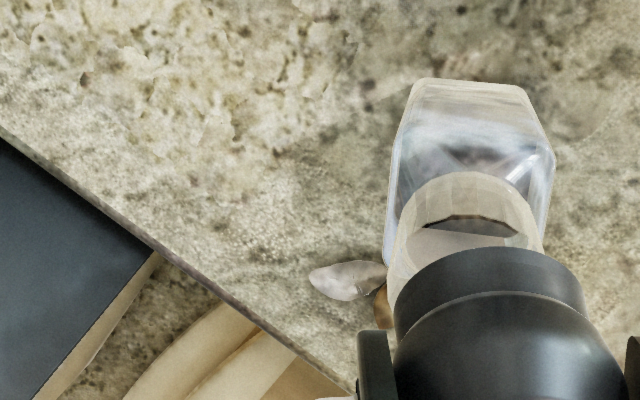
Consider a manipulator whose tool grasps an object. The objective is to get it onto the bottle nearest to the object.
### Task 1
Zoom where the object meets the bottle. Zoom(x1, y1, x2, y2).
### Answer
zoom(280, 40, 640, 400)
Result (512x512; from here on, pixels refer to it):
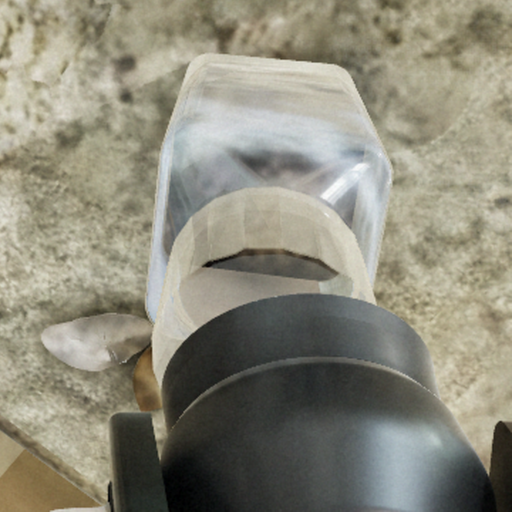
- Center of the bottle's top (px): [266, 359]
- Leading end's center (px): [294, 389]
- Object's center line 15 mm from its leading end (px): [307, 457]
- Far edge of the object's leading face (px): [294, 472]
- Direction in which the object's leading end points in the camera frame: [0.05, -0.63, 0.77]
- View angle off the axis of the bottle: 27°
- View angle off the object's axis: 49°
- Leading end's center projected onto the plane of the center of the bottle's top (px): [292, 360]
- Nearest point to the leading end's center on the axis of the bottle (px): [267, 388]
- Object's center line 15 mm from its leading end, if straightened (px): [298, 433]
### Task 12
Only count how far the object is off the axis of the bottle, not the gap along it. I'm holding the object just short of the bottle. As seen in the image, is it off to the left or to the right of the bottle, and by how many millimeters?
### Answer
To the right, 4.9 mm
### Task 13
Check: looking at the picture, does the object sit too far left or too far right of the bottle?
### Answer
Too far right
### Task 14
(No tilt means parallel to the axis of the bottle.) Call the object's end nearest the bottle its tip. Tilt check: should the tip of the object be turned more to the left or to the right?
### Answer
right
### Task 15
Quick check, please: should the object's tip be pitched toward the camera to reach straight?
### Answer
No
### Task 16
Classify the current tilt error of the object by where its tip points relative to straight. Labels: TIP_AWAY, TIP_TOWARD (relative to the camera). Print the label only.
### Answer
TIP_TOWARD
